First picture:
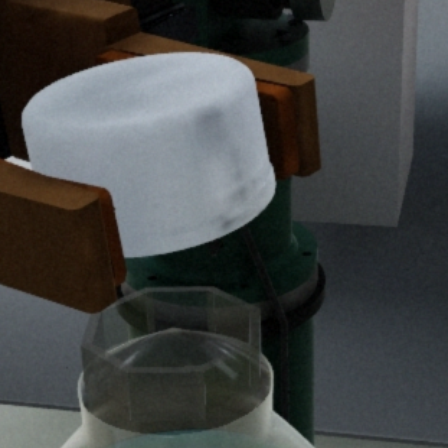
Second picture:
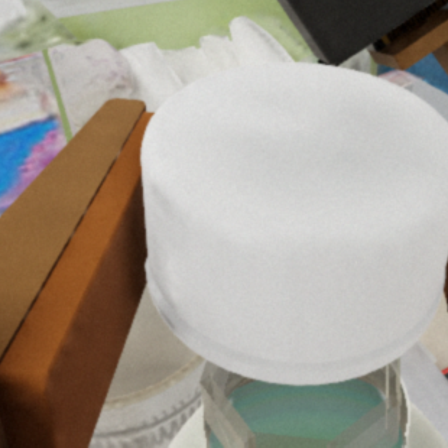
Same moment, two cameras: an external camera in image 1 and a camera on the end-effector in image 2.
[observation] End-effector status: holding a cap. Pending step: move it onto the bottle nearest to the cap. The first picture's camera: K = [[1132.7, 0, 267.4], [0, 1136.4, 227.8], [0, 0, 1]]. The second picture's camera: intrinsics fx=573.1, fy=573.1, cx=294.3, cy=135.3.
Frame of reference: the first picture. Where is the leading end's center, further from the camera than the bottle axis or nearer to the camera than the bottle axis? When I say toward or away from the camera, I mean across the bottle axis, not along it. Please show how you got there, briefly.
The first picture: leading end at (160, 204), bottle at (173, 326)
The second picture: leading end at (295, 256), bottle at (302, 357)
Let g be the gap along the axis, d the offset away from the first picture's camera, and s the offset to the right in the first picture
s ≈ -0.8 mm
In the first picture it looks 15.8 mm out along the axis: 0.88 g + 0.48 d = 15.8
In the second picture it looks 10.0 mm out along the axis: 0.65 g - 0.52 d + 0.56 s = 10.0
Solving: g = 17.2 mm, d = 1.4 mm
Answer: further
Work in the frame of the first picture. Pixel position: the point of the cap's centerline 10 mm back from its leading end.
(145, 132)
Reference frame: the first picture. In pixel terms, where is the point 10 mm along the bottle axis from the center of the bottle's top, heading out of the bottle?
(169, 259)
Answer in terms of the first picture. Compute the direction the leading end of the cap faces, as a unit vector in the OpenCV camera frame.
[0.14, 0.89, 0.43]
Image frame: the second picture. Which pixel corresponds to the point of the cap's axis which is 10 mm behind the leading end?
(301, 181)
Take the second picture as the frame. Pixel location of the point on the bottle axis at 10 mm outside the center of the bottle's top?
(301, 296)
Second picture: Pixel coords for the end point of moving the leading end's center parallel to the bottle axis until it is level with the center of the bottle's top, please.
(299, 367)
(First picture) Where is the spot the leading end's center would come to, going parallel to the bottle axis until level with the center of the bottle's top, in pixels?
(167, 321)
